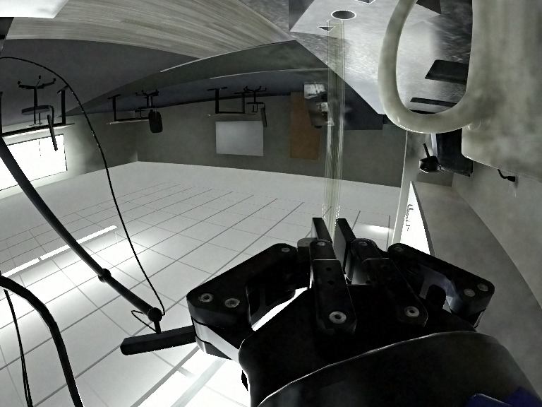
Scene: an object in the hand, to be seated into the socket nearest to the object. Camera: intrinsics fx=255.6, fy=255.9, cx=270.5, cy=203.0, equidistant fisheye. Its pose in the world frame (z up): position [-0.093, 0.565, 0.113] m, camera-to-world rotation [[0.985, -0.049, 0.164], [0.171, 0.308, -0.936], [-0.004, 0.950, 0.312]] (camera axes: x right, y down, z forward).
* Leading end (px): (335, 21)
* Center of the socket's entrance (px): (343, 14)
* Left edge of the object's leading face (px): (326, 21)
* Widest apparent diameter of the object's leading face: 17 px
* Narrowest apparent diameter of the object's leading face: 6 px
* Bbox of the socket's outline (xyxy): [332, 10, 355, 19]
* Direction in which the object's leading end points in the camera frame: [0.01, -0.95, -0.30]
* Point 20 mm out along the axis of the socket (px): (344, 44)
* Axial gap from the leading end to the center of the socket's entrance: 3 mm
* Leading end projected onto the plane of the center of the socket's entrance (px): (335, 17)
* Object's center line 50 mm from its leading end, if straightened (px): (336, 97)
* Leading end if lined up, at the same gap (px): (343, 19)

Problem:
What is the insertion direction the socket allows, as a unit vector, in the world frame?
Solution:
[0.00, 0.00, -1.00]

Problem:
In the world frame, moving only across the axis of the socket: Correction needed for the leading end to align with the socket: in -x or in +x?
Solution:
+x

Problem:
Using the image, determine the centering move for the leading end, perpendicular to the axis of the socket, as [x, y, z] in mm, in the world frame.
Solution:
[3.1, 5.9, 0.0]

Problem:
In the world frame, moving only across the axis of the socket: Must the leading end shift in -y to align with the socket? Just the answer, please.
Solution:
No

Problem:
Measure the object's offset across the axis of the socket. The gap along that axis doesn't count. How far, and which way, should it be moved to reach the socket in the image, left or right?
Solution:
5 mm right

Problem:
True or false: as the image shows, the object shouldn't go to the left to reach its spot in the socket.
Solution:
True
